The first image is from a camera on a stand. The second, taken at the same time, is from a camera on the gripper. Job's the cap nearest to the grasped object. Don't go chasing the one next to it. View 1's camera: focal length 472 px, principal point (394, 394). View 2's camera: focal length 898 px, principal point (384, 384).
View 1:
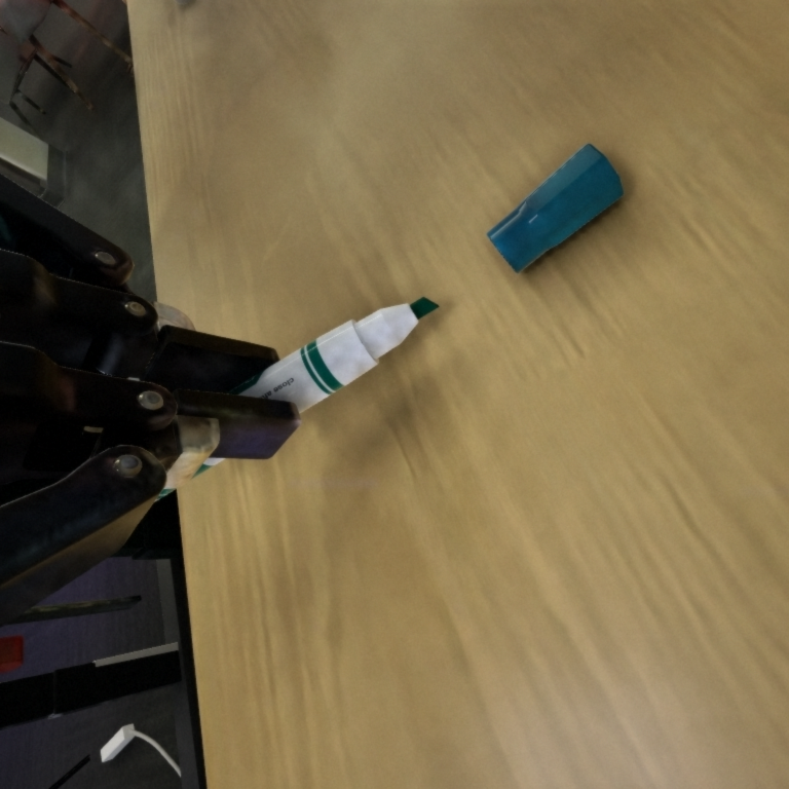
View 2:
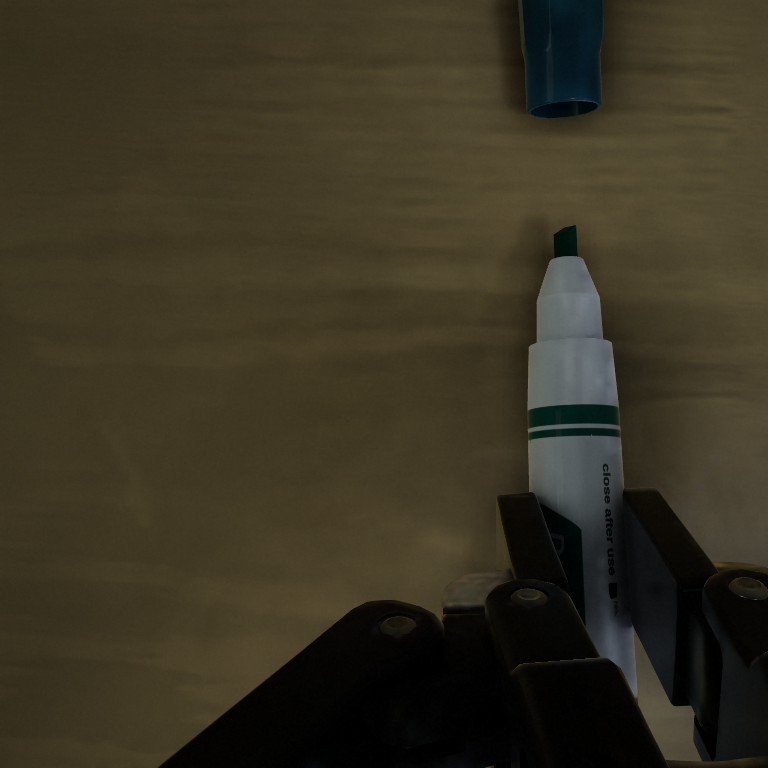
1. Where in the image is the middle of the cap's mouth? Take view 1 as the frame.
(501, 254)
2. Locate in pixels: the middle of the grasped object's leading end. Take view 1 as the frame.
(436, 301)
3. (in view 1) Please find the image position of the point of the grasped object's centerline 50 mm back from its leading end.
(299, 384)
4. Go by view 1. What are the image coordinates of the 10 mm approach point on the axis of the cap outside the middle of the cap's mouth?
(473, 277)
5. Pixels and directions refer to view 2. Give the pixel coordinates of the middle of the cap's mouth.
(564, 109)
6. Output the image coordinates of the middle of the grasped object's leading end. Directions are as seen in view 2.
(566, 224)
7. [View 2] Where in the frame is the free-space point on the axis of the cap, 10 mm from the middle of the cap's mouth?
(566, 160)
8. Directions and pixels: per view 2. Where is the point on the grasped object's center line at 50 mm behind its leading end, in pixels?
(577, 479)
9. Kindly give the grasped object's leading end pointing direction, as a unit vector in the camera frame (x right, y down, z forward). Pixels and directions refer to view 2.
[-0.01, -0.99, 0.15]
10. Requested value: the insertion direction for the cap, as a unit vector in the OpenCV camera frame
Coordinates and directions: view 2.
[-0.05, -1.00, -0.06]
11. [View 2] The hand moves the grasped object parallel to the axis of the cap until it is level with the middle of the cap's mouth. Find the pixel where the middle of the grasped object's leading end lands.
(562, 107)
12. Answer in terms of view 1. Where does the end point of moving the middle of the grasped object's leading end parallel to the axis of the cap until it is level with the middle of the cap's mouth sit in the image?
(498, 250)
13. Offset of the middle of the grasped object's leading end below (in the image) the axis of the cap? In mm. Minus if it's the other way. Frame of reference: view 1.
-1.4
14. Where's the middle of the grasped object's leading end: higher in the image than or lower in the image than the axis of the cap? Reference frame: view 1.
higher
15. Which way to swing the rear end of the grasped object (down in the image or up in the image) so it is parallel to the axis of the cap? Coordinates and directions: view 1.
down
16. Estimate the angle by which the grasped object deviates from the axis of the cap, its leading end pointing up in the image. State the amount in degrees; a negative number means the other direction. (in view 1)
-9
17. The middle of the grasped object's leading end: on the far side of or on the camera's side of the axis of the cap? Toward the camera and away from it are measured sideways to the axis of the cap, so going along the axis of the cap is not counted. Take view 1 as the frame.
camera's side
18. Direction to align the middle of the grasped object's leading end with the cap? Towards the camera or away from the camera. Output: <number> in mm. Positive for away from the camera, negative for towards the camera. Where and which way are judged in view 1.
0.8
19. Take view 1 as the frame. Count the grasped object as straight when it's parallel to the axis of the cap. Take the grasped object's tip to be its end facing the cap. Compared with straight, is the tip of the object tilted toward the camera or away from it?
The tip is tilted 8° away from the camera.
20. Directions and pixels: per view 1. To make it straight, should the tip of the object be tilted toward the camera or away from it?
The tip should be tilted 8° toward the camera.
